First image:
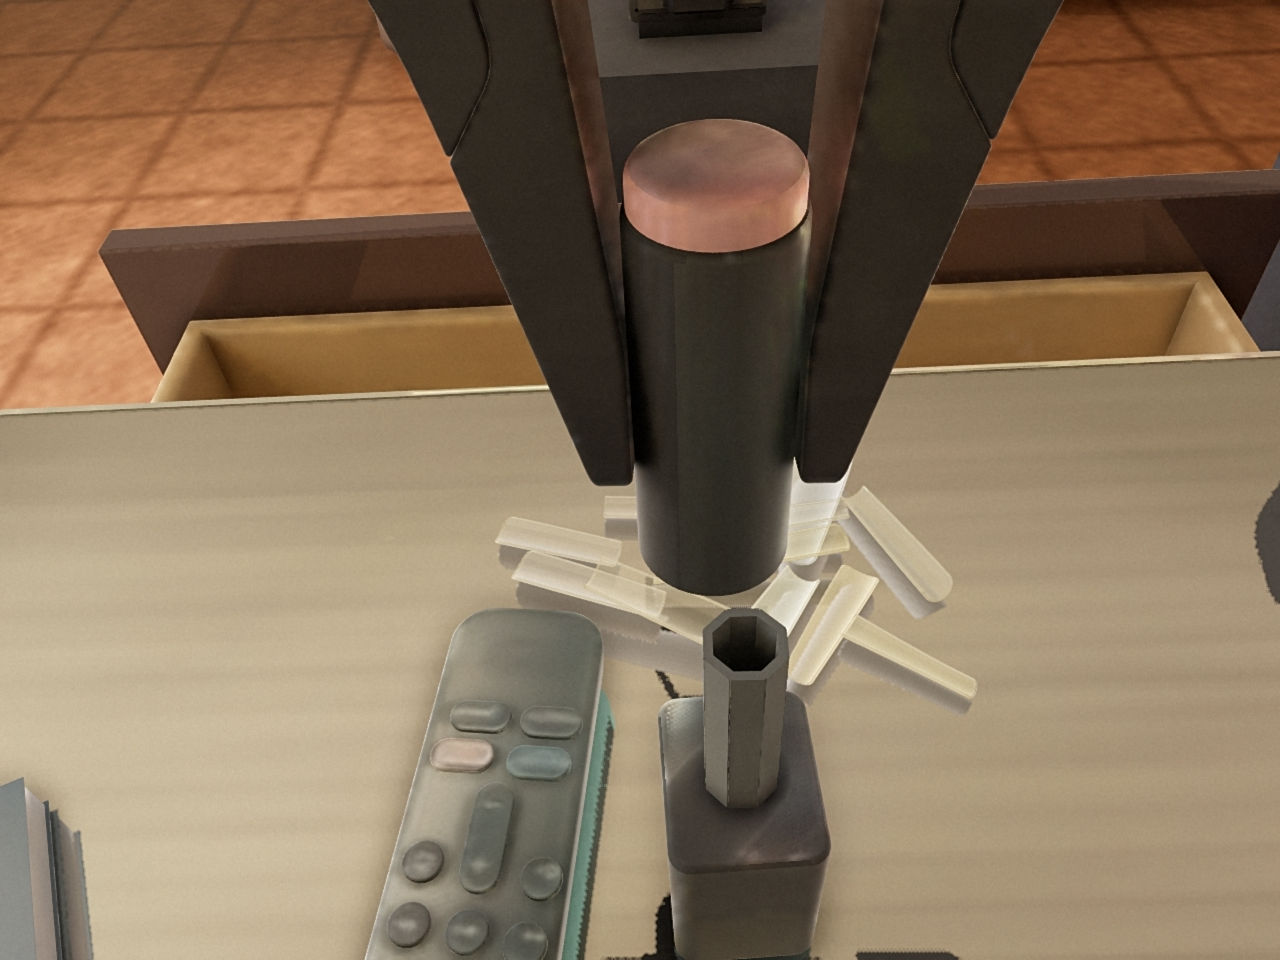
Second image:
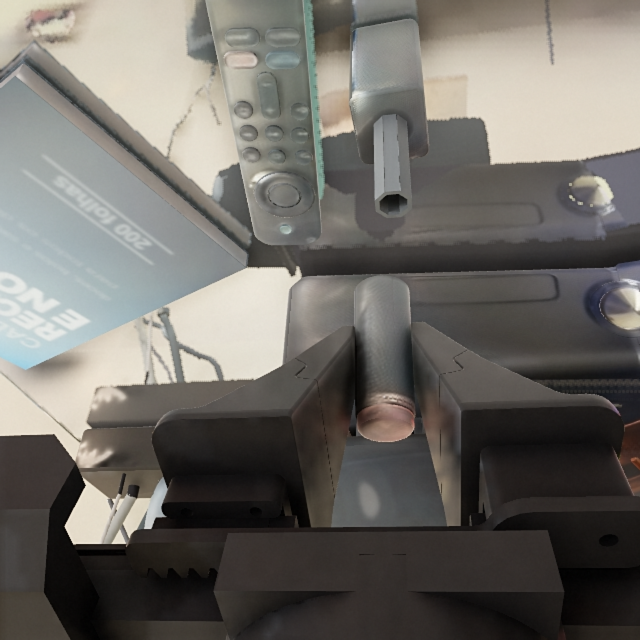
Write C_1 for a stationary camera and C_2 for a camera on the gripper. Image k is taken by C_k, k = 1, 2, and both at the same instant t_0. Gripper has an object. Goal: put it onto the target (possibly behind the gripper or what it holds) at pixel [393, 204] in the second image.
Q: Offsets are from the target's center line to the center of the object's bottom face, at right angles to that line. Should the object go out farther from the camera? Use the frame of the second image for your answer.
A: No
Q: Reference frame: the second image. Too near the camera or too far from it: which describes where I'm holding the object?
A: Too far from it.
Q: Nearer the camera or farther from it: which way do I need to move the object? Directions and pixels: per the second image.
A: Nearer the camera.
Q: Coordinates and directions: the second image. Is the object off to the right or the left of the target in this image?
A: The left
